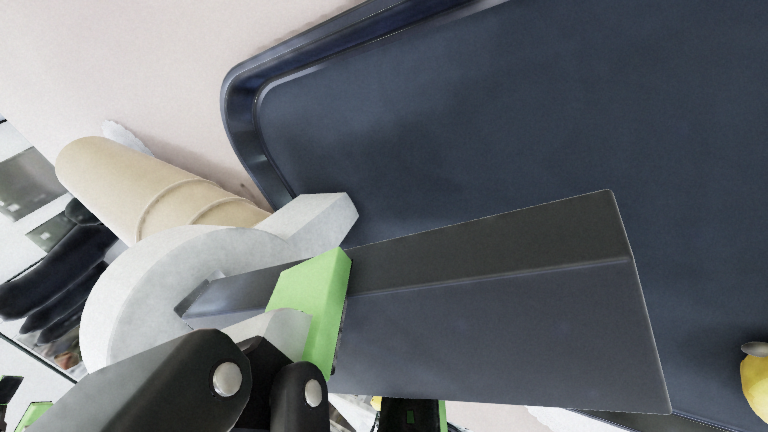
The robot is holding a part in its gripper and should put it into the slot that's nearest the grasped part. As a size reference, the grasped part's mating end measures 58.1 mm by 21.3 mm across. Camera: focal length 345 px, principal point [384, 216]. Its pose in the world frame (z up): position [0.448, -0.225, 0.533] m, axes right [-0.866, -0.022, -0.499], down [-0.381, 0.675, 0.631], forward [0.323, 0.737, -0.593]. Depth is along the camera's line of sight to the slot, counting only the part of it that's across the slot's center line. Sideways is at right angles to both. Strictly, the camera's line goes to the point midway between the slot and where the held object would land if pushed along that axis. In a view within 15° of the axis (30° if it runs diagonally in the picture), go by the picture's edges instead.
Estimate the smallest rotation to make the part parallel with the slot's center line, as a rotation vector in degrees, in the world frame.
[-7, 12, -7]

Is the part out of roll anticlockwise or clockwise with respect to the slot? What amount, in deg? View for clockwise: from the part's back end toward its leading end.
Anticlockwise, 3 deg

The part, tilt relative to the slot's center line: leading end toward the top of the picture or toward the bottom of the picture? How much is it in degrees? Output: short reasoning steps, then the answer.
Leading end at [243, 336]
50 mm back along its center line: [322, 331]
If it were straight, that would be at [313, 368]
The difference has a component of 37.7 px toward the top of the picture
At about 2.9 px/mm, that's 37.7 / 2.9 = 13.0 mm
Its back end leans asin(13.0 / 50) = 15° that way, so its leading end points toward the bottom of the picture
=> Down, 15 deg

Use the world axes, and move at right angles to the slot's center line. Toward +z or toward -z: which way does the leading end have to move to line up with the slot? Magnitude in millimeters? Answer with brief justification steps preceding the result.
Move toward the bottom of the picture ≈ -1.0 mm, along [-0.13, 0.24, 0.96]
Move further from the camera ≈ 2.6 mm, along [-0.46, 0.84, -0.27]
z: -1.0 × 0.96 + 2.6 × -0.27 = -1.7 mm
=> -z, 1.7 mm

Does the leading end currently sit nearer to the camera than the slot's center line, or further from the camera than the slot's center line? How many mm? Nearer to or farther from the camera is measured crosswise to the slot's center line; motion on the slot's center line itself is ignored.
Nearer, 2.6 mm

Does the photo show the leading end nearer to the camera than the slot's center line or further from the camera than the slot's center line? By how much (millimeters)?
Nearer, 2.6 mm

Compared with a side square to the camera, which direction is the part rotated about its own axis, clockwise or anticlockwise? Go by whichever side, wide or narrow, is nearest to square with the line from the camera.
Clockwise

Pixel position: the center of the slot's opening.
[237, 331]

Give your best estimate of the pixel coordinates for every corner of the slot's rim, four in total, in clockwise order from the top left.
[170, 310], [217, 267], [288, 347], [255, 389]

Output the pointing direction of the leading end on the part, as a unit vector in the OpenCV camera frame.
[-0.82, 0.23, 0.53]

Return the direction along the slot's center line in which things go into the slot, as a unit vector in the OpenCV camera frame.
[-0.77, -0.01, 0.64]

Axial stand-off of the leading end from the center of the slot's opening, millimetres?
11.2 mm

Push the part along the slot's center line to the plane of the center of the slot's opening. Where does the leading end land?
[231, 331]

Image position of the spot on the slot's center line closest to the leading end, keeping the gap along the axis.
[249, 336]
